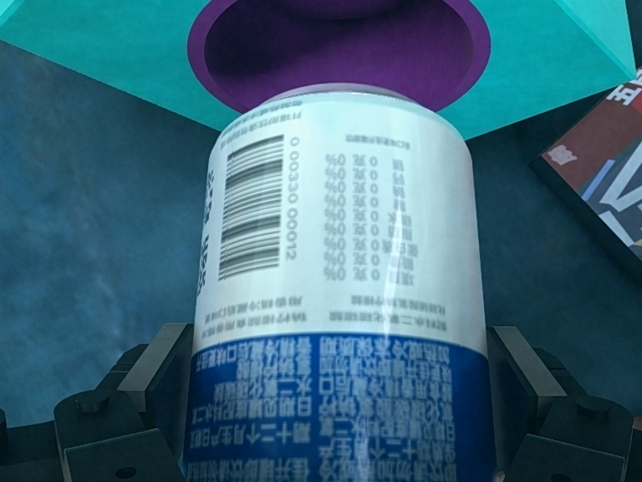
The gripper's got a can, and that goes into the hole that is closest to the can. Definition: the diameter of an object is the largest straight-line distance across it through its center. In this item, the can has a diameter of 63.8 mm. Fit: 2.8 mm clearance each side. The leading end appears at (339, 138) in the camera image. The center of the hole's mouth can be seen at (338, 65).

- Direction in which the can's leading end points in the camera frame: [0.01, -0.93, 0.37]
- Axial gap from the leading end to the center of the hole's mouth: 21 mm
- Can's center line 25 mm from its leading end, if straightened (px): (339, 232)
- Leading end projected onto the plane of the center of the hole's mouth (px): (339, 65)
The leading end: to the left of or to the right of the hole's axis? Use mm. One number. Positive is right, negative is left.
0
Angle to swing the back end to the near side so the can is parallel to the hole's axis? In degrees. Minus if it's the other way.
-4.3
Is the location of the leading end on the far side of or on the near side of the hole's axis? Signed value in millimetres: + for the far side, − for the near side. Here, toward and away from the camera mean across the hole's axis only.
0
